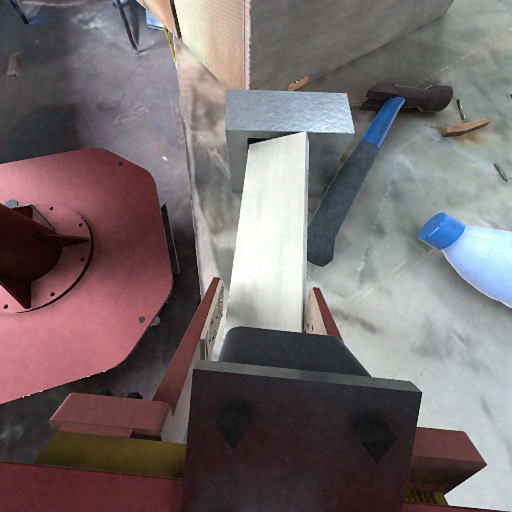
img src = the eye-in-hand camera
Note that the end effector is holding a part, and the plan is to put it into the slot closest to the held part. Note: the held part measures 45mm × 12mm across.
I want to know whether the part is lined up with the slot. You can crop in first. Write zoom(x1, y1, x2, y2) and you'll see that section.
zoom(110, 40, 420, 350)
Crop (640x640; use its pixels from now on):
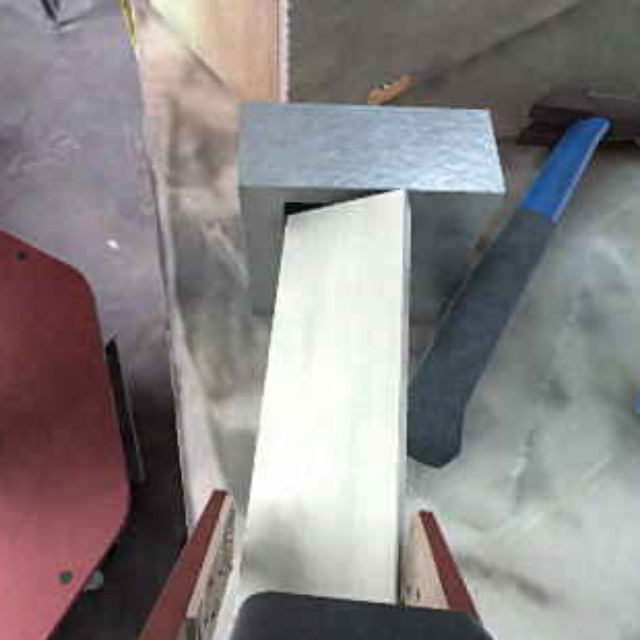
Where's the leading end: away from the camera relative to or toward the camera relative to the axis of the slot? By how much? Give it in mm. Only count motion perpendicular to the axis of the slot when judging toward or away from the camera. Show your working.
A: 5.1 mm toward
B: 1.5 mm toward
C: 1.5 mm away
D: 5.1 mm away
Leading end at (347, 214), slot at (345, 220)
Gap along the axis ≈ 2.6 mm
Pushed straight in, it lands at (347, 209)
Its miss has a component of 10.7 px toward the camera
Scale that way ≈ 2.09 px/mm
Offset = 10.7 / 2.09 = 5.1 mm
Answer: A
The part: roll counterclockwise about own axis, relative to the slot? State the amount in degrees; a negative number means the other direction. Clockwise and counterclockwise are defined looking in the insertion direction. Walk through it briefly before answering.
Across its leading end, its midline runs from (292, 226) to (408, 200)
Matched to the slot, that would run from (288, 207) to (407, 220)
So it's rolled about 23° counterclockwise
Answer: +23
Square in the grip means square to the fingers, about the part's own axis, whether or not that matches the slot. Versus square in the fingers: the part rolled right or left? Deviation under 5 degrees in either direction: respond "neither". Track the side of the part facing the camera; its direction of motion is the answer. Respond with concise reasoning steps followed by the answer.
Across its leading end, its midline runs from (292, 226) to (408, 200)
Square in the fingers, that would run from (288, 208) to (407, 220)
So it's rolled about 23° left
Answer: Left
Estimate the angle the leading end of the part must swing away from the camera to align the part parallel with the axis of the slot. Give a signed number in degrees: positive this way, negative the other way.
-1
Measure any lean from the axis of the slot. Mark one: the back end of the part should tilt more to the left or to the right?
right
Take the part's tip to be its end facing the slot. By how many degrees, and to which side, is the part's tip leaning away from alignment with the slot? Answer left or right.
6 degrees, right
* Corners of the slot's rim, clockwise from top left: (283, 202), (412, 205), (401, 236), (283, 233)
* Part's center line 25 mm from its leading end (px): (343, 268)
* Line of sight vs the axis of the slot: 45 degrees
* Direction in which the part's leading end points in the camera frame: [0.09, -0.94, 0.32]
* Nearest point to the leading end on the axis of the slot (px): (345, 225)
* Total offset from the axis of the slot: 5.2 mm
